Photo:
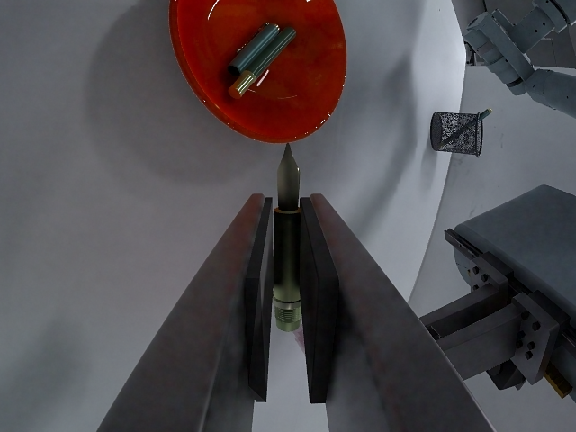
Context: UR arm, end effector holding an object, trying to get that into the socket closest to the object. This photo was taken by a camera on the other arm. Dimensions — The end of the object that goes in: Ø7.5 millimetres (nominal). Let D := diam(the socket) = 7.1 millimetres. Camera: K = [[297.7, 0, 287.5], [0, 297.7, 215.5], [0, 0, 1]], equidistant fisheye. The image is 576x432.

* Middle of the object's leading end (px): (299, 329)
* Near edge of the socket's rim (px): (287, 331)
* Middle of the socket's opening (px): (288, 324)
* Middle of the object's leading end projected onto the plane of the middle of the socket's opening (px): (299, 317)
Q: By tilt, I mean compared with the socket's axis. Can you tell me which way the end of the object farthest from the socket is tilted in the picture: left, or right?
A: Right
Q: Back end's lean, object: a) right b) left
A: a
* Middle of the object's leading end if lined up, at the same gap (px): (288, 337)
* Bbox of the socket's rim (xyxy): [277, 319, 298, 331]
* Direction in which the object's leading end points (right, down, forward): [-0.44, -0.84, -0.30]
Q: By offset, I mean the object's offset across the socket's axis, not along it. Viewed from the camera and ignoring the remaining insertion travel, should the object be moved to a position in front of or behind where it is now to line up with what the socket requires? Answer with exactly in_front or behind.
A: in_front
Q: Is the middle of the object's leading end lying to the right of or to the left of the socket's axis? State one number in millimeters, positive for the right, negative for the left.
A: 4.0
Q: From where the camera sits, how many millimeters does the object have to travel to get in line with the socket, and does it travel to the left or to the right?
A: 4.0 mm, to the left
